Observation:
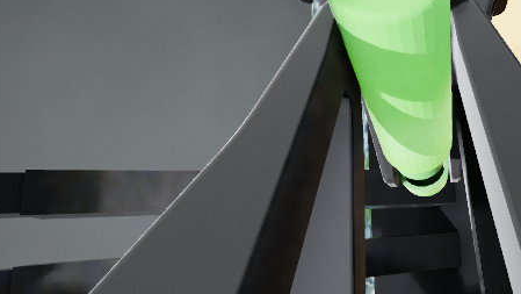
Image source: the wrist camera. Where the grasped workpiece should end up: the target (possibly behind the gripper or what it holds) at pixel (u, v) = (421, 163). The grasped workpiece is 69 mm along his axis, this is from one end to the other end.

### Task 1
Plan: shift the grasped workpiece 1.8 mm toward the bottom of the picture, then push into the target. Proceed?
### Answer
Not yet. That move goes the wrong way. Tilt the grasped workpiece's back end 14° toward the bottom of the picture, pivoting on its leading end. Move the grasped workpiece 1.8 mm toward the top of the picture. Then slide it straight in.
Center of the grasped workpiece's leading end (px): [419, 155]
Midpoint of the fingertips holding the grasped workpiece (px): [398, 20]
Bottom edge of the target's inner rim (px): [422, 187]
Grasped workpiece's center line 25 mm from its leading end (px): [411, 113]
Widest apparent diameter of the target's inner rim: 46 px
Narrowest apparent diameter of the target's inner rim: 45 px
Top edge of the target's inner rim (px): [421, 141]

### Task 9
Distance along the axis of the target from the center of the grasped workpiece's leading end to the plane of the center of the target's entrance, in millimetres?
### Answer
Unclear when looking along the axis: roughly 14 to 30 mm. A side view would help.
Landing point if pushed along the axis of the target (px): [422, 168]
